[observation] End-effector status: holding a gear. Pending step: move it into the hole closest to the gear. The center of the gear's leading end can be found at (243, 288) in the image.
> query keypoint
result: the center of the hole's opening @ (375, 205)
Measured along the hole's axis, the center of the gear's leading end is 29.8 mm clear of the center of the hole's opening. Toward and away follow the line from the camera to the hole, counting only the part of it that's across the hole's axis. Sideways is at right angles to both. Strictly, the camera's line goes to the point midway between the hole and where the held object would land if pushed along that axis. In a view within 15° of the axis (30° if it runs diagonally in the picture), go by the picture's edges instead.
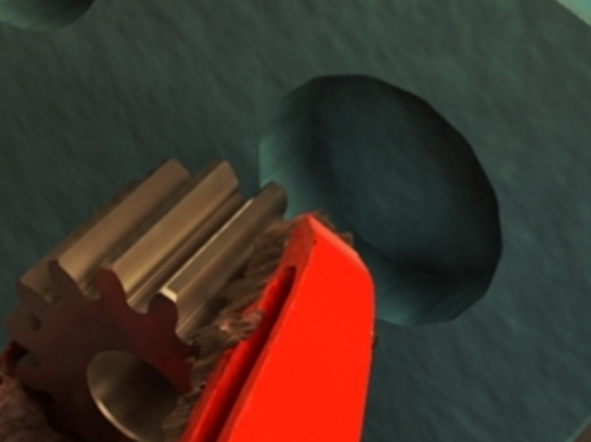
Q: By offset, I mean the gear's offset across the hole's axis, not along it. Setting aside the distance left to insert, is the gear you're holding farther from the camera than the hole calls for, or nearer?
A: Farther
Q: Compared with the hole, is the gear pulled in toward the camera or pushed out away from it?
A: Pushed out
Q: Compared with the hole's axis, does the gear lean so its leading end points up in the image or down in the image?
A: up
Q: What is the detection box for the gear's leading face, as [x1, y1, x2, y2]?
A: [118, 156, 380, 407]
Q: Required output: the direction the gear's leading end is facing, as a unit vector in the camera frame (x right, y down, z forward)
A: [0.46, -0.56, 0.69]
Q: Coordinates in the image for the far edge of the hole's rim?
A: (301, 268)
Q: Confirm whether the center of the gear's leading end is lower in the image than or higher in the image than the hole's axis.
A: higher
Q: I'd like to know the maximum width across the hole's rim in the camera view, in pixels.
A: 281
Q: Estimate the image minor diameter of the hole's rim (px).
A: 207
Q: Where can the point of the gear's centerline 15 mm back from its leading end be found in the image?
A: (183, 352)
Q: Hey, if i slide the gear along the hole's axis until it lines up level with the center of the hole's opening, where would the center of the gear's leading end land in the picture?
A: (355, 192)
